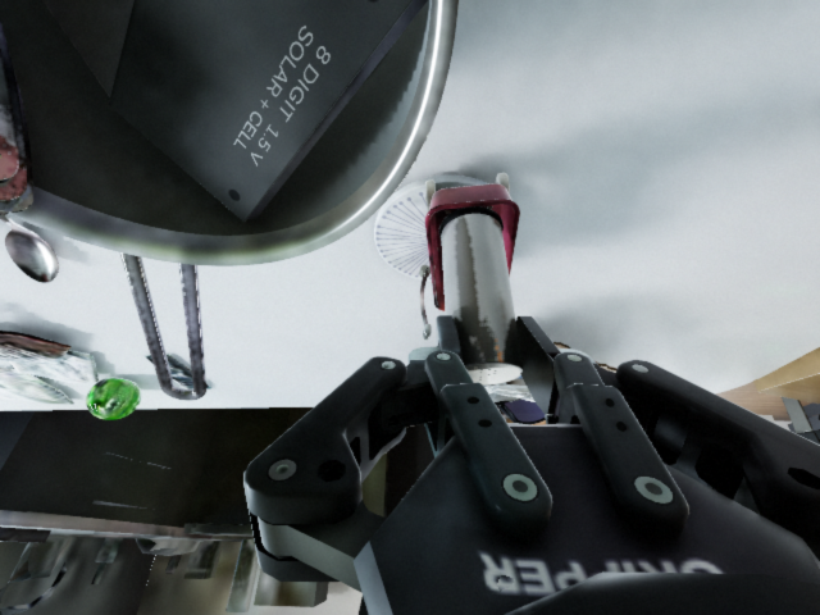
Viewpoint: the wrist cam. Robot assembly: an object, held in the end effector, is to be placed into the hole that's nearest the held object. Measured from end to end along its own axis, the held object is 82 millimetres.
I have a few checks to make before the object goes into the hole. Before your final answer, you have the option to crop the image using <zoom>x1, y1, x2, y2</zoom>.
<zoom>210, 0, 710, 500</zoom>
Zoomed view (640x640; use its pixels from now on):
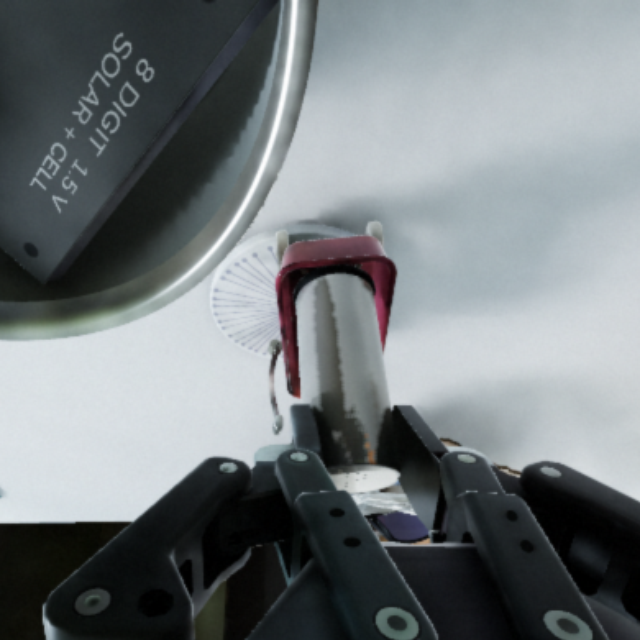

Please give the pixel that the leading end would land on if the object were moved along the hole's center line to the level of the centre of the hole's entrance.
(333, 289)

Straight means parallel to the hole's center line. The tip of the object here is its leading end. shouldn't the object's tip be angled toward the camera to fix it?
no

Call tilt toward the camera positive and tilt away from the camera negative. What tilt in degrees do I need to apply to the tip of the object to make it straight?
-4.5°

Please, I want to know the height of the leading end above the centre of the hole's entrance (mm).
2

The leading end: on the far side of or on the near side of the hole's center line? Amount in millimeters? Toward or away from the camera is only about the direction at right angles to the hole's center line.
35 mm to the near side

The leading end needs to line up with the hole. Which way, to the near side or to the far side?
Far side

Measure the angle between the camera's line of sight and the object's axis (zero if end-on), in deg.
50.0

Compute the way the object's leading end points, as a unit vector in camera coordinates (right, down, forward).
[0.00, -0.88, 0.48]

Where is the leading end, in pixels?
(333, 292)

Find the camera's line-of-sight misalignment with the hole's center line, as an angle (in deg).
51.2

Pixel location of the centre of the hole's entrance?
(334, 341)
